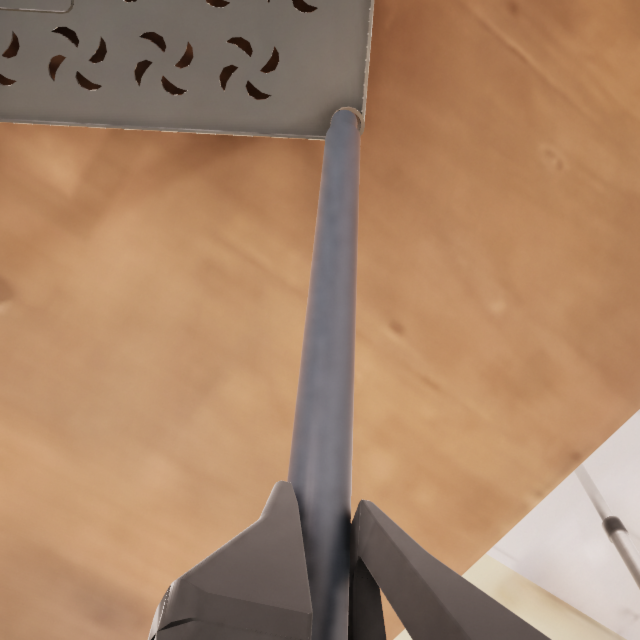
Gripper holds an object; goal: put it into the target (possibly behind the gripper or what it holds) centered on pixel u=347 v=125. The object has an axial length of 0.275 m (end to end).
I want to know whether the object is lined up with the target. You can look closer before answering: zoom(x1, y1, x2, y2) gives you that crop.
zoom(290, 80, 390, 180)
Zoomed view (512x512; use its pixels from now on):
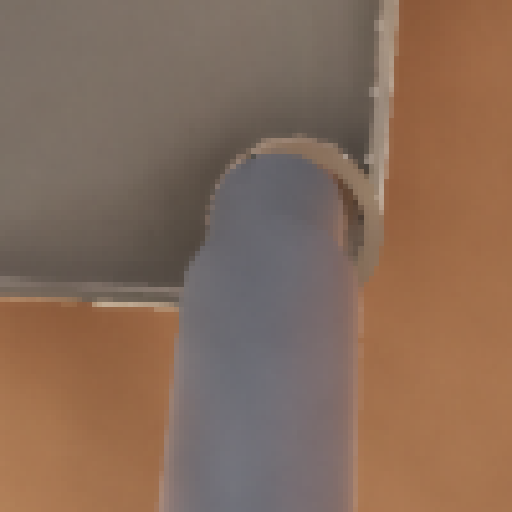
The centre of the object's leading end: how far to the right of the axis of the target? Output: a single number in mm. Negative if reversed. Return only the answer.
-2.0
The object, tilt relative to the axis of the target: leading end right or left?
right
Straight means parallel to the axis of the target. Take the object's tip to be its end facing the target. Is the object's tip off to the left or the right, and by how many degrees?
The right, 4°
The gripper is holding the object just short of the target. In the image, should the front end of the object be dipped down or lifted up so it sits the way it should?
down
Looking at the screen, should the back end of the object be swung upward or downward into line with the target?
upward
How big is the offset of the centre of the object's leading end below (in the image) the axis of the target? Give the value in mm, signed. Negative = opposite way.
-2.4
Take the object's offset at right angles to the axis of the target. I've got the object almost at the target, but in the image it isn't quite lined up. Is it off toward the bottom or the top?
top
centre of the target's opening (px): (295, 232)
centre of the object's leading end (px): (277, 217)
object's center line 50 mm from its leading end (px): (260, 466)
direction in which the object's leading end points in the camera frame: [0.05, -0.62, 0.79]
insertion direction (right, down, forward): [-0.01, -0.42, 0.91]
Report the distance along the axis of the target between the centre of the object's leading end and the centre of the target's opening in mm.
Unclear from nearly end-on: probably 0 to 26 mm. A look from the side would settle it.
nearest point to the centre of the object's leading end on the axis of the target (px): (298, 243)
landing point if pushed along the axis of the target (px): (274, 206)
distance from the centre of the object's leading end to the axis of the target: 3.1 mm
